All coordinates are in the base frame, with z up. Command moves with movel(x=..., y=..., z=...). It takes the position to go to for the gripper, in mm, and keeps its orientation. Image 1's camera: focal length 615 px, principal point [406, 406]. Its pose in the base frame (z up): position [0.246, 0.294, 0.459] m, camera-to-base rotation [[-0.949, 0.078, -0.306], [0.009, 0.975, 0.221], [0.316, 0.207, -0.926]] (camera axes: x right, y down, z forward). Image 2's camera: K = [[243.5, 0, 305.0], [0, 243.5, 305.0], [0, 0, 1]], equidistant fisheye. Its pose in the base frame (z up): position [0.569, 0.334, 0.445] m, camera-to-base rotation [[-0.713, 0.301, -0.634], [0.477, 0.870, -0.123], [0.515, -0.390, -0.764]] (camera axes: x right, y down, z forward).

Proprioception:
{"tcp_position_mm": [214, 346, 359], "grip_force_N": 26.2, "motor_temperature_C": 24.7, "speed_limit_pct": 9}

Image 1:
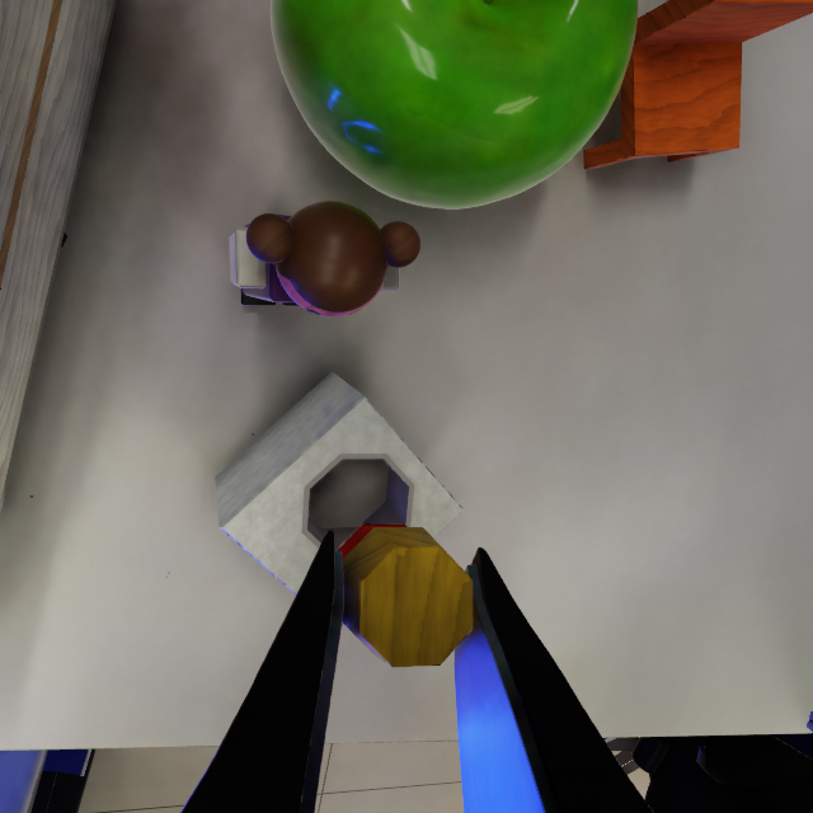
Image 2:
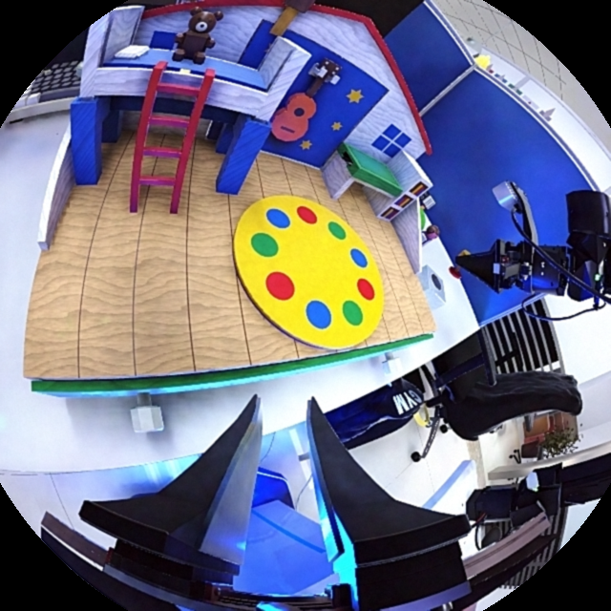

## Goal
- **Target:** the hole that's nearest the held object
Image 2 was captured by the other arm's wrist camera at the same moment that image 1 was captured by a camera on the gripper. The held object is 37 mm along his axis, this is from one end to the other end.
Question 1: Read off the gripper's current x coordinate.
214 mm

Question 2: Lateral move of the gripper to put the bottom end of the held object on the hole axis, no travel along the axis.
movel(x=210, y=344, z=359)

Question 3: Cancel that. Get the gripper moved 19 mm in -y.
movel(x=214, y=327, z=359)
